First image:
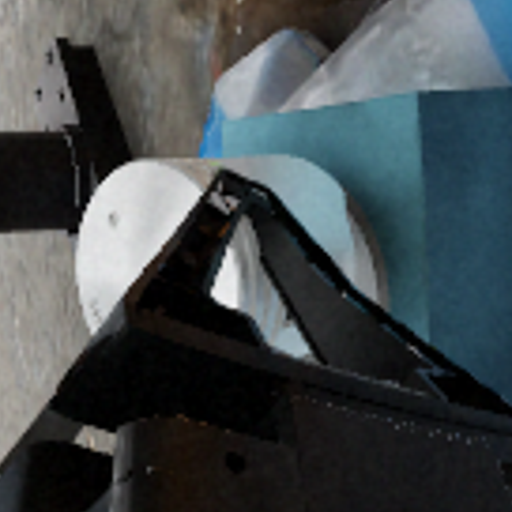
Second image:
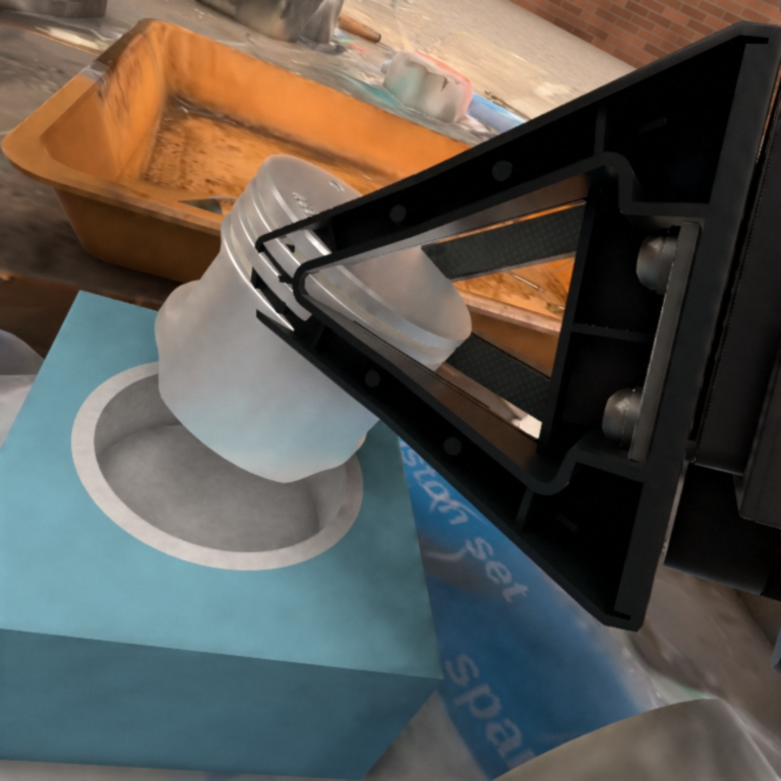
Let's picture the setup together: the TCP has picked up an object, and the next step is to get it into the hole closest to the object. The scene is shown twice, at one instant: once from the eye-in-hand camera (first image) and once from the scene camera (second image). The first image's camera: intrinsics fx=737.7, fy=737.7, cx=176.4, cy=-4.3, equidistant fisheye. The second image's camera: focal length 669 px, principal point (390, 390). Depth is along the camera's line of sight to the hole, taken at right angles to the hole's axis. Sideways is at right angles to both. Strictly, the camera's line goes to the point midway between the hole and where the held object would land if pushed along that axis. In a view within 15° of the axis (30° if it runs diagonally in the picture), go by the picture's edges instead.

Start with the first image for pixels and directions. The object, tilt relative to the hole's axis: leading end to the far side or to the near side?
Far side

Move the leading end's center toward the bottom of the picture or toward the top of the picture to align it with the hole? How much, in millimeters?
10 mm down

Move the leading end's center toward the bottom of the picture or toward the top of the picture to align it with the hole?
Down
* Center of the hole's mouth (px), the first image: (307, 286)
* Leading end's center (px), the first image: (279, 256)
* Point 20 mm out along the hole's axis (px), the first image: (245, 298)
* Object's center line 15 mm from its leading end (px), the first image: (241, 263)
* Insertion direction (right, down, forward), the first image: [0.89, 0.05, 0.45]
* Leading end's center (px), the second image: (252, 391)
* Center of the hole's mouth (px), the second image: (229, 450)
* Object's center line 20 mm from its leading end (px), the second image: (302, 331)
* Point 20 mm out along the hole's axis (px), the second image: (253, 383)
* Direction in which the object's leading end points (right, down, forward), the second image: [-0.64, 0.66, 0.39]
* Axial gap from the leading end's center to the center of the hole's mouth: 10 mm
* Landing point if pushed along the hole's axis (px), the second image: (240, 423)
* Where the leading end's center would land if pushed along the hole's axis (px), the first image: (310, 251)
